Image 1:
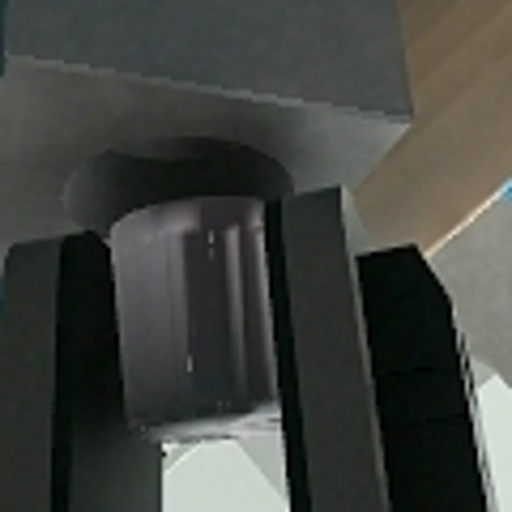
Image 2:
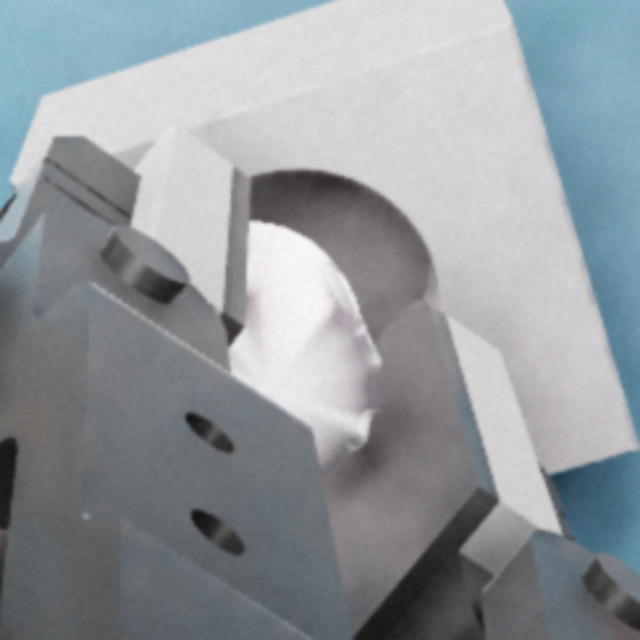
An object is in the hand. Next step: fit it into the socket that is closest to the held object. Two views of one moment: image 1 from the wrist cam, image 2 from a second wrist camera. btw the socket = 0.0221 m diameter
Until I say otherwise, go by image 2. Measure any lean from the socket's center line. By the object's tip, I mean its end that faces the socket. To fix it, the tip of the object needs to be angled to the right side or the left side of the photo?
It needs to be angled to the right side.

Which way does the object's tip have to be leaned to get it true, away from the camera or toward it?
Toward

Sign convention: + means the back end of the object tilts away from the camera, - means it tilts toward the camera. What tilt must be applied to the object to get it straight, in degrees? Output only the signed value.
+7.6

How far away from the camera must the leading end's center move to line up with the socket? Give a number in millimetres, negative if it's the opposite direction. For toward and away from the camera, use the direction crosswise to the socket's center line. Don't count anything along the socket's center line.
-0.3

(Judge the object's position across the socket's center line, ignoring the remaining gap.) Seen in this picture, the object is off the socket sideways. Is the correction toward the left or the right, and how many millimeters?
Toward the right, 4.0 mm

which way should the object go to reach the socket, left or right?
right
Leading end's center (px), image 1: (203, 228)
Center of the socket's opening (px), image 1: (179, 197)
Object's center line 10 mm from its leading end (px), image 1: (212, 336)
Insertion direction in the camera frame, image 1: [-0.07, -0.83, 0.55]
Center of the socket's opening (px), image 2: (297, 305)
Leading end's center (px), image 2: (245, 331)
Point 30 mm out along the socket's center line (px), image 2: (302, 459)
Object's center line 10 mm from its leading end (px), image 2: (259, 362)
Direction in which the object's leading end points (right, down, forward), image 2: [-0.07, -0.21, 0.97]
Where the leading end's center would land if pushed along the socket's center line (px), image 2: (246, 308)
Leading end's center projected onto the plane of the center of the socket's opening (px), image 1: (201, 179)

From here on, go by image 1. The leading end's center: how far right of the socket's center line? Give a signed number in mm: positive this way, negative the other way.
2.2
